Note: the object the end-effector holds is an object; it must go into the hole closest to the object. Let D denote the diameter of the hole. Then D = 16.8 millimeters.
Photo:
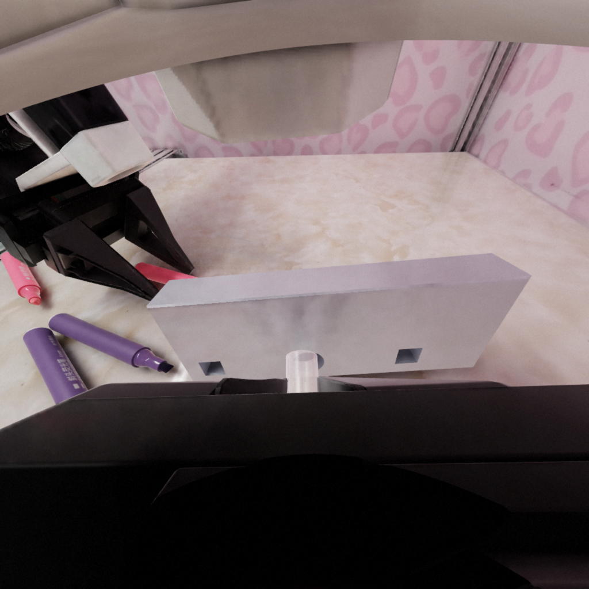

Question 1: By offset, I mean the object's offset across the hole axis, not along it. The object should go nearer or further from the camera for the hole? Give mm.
Further, 11.8 mm.
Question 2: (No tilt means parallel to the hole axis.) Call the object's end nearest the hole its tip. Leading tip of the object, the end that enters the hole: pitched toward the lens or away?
Toward the lens
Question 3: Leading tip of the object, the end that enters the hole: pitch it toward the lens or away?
Away
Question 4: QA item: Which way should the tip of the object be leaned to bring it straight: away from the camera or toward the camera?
The tip should be leaned 16° away from the camera.
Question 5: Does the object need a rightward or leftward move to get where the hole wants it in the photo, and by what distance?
Rightward, 3.3 mm
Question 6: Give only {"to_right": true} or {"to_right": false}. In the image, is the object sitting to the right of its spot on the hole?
{"to_right": false}
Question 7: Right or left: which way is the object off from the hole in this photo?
It's off to the left.
